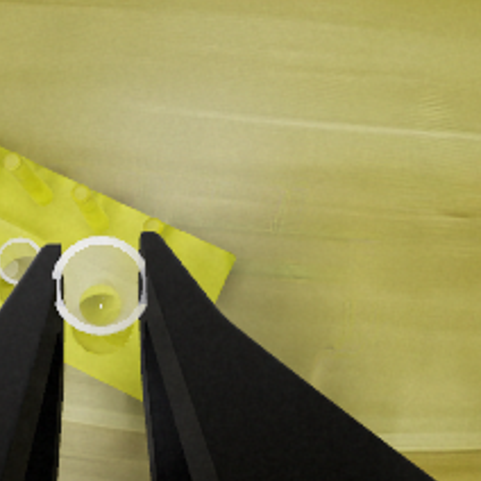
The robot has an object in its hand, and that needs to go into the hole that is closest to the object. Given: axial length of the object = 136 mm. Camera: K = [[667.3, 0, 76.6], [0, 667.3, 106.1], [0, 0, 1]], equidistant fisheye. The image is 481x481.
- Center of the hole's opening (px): (102, 324)
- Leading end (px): (100, 305)
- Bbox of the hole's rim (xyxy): [71, 293, 133, 354]
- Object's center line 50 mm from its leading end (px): (100, 301)
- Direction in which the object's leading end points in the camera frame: [0.03, 0.31, 0.95]
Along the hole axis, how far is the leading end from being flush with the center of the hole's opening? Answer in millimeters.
Unclear from nearly end-on: probably 9 to 35 mm. A side view would help.
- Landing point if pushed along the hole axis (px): (104, 307)
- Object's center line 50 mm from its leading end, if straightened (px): (80, 296)
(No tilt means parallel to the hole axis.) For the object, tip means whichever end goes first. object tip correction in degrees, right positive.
6.2
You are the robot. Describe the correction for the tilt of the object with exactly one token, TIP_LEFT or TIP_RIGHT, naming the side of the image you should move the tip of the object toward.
TIP_RIGHT
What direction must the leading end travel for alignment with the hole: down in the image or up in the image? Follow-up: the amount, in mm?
Down, 6 mm
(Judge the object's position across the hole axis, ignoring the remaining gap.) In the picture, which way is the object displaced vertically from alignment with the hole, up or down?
Up
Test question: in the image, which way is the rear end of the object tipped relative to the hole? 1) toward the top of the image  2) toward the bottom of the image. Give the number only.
2
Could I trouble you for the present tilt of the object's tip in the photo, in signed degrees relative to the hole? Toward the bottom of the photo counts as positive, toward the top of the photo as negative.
-1.7°
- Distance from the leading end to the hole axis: 6 mm
